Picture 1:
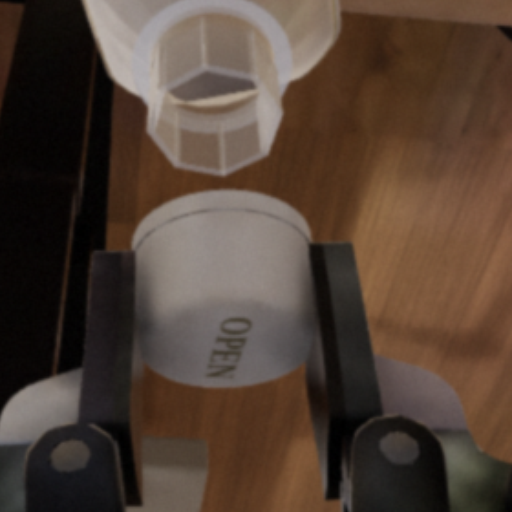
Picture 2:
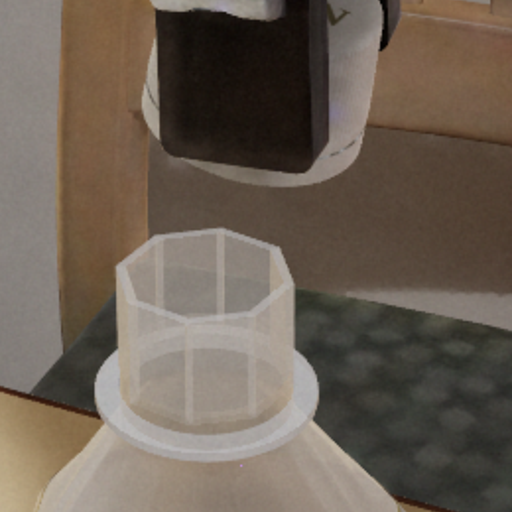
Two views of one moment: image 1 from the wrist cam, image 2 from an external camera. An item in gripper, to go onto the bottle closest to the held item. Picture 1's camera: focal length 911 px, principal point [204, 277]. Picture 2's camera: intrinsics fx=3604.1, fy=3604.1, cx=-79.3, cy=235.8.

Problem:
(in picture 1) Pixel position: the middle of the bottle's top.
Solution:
[214, 123]

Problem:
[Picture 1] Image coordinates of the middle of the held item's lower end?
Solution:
[221, 244]

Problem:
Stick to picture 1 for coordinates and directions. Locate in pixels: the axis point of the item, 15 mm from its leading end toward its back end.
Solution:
[225, 318]

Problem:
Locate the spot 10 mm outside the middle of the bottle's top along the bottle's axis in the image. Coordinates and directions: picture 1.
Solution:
[215, 155]

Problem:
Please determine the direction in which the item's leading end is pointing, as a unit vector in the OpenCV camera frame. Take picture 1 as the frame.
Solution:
[-0.03, -0.83, 0.56]

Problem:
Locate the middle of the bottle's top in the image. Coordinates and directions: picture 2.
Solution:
[204, 275]

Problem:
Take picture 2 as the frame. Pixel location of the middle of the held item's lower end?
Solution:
[251, 121]

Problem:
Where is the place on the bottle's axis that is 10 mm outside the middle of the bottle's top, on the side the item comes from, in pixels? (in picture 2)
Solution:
[203, 215]

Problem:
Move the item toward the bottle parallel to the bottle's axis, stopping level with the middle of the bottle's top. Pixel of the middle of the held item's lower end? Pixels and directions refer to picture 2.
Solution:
[252, 281]

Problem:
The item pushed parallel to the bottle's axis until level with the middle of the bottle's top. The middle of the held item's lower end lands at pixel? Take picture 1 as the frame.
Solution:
[217, 152]

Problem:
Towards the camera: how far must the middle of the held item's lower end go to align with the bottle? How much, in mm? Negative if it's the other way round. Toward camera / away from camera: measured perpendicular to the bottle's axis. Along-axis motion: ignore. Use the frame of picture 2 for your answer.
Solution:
-1.7

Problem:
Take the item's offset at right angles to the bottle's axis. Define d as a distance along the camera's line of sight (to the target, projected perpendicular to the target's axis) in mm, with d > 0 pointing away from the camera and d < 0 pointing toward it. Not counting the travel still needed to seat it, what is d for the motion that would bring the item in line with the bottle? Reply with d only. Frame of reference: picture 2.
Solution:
1.7

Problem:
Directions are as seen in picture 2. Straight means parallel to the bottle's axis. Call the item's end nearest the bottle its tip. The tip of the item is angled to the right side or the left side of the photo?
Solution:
It is angled to the left side.

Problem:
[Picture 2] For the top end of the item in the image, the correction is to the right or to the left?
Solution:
left

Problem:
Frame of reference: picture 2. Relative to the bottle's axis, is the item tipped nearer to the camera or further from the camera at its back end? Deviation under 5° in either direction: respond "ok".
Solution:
ok

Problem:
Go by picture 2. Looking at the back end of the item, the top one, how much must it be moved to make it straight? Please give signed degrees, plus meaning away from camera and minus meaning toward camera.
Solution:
+2.9°

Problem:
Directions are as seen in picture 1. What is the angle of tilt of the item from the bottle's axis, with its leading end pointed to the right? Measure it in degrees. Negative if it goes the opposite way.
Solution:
-0.4

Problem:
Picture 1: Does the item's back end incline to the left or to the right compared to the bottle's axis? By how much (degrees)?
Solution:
Right, 0.4°
